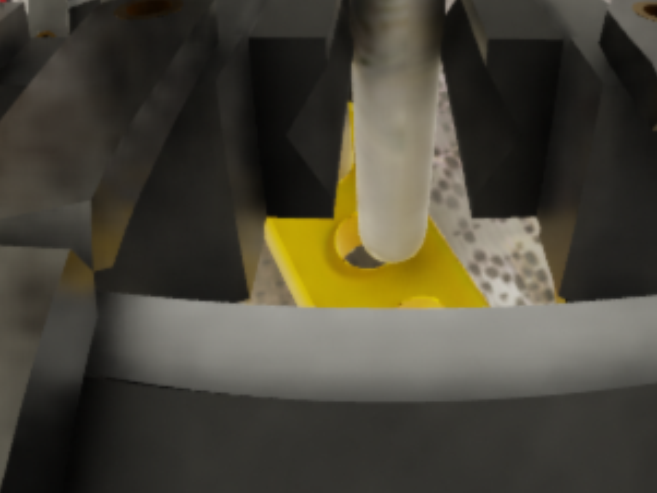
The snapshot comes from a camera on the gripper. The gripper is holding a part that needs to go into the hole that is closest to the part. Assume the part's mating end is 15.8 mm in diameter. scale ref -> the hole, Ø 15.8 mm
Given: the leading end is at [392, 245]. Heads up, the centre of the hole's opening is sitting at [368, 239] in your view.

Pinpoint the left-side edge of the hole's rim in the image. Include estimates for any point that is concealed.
[336, 240]
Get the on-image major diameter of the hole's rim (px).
64 px
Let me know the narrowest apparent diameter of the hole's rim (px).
55 px
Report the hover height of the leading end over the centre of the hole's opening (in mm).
5 mm
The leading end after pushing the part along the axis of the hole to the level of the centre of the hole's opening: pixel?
[392, 253]
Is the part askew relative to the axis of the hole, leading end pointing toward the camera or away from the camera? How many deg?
Toward, 13°
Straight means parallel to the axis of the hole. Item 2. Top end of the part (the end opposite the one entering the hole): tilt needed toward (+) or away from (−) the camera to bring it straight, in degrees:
13°
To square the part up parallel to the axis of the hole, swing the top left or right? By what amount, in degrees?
Left, 1°
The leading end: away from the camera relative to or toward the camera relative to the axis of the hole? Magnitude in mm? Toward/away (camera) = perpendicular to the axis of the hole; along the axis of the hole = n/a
Toward, 4 mm
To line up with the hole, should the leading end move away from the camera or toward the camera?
Away
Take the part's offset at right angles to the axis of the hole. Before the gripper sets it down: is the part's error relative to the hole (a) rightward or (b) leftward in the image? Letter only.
a
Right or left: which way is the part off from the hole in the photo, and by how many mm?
Right, 6 mm
